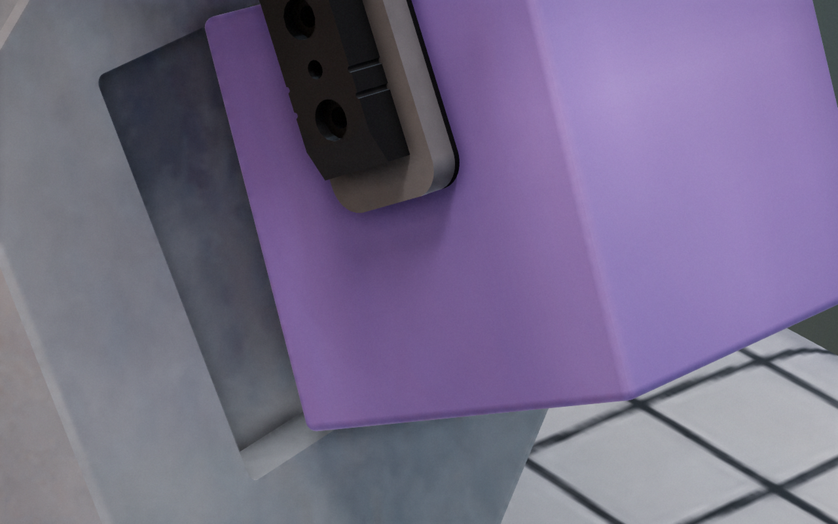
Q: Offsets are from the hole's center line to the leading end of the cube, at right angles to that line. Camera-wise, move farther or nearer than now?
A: Nearer
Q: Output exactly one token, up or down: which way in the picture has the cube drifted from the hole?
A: up
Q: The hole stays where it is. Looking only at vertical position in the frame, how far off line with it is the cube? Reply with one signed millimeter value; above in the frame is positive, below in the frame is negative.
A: +1.3 mm
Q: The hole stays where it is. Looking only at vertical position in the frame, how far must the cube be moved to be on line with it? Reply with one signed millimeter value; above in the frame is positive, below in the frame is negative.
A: -1.3 mm
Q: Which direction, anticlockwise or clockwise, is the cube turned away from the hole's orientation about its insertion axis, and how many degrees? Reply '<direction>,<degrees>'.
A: clockwise,7.9
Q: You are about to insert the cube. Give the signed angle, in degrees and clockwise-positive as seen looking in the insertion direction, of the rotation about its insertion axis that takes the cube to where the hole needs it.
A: -7.9°
